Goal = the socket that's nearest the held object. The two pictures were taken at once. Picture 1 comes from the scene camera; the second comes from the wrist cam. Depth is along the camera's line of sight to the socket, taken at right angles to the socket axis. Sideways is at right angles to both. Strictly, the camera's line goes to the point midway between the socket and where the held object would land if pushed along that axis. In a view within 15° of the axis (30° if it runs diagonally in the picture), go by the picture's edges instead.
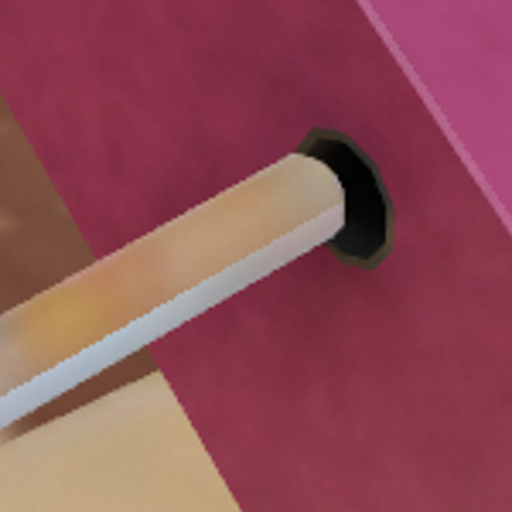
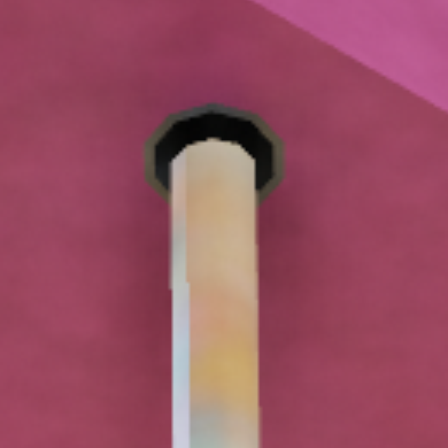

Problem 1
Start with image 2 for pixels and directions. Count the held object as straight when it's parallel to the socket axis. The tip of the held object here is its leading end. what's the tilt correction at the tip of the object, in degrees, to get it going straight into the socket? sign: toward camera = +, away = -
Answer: -6°
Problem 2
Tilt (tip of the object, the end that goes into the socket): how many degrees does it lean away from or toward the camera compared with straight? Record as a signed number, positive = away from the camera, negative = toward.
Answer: -6°
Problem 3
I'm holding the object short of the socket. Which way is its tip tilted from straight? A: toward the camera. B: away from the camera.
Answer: A
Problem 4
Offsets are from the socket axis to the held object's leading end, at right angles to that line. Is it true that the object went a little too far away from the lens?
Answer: No
